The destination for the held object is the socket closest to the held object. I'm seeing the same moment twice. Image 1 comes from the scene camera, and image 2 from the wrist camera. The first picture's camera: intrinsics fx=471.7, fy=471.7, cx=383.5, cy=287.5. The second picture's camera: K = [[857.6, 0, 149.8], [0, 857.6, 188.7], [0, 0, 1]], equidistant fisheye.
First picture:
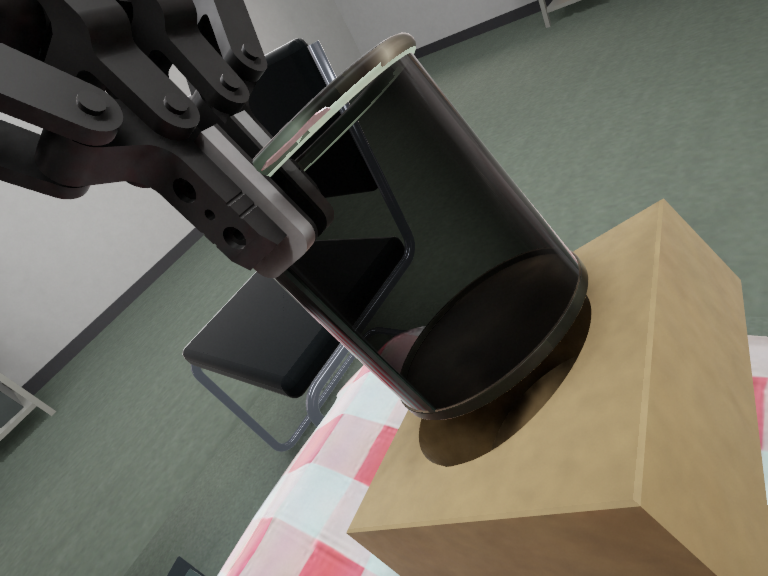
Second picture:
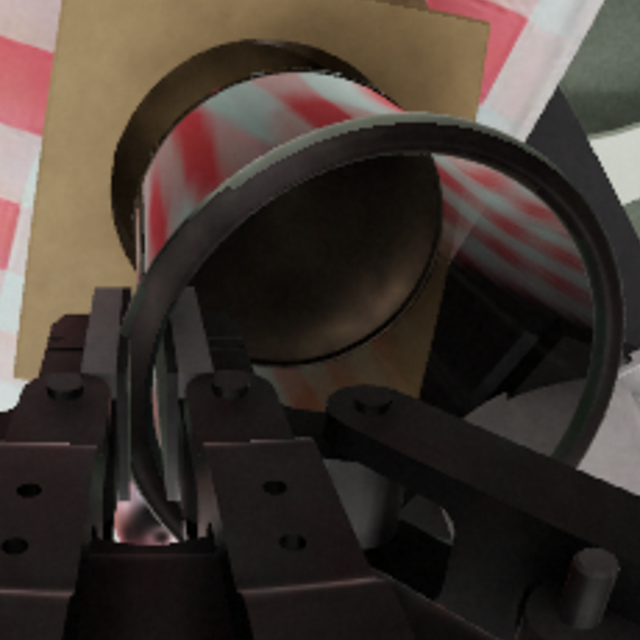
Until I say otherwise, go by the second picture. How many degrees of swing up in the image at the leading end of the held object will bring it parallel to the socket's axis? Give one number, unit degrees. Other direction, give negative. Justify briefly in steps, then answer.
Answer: Leading end at [291, 222]
50 mm back along its center line: [333, 291]
If it were straight, that would be at [339, 266]
The difference has a component of 26.0 px down in the image
At about 4.57 px/mm, that's 26.0 / 4.57 = 5.7 mm
Its rear end leans asin(5.7 / 50) = 7° that way, so its leading end points up in the image
Answer: -7
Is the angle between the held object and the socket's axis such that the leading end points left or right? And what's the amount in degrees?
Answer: Right, 1 degree
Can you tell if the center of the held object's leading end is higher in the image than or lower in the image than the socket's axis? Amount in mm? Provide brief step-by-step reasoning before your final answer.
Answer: Leading end at [291, 222], socket at [265, 191]
Gap along the axis ≈ 12.7 mm
Pushed straight in, it lands at [282, 214]
Its miss has a component of 22.6 px down in the image
Scale that way ≈ 3.52 px/mm
Offset = 22.6 / 3.52 = 6.4 mm
Answer: Lower, 6.4 mm
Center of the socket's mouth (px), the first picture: [495, 368]
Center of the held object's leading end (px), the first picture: [486, 330]
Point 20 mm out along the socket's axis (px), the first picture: [458, 334]
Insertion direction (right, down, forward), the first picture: [0.74, 0.66, 0.14]
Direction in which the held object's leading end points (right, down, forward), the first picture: [0.67, 0.71, 0.22]
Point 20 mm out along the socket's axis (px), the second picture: [278, 203]
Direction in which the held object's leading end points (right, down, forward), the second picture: [-0.02, -0.26, 0.97]
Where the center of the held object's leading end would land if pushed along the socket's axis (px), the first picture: [509, 352]
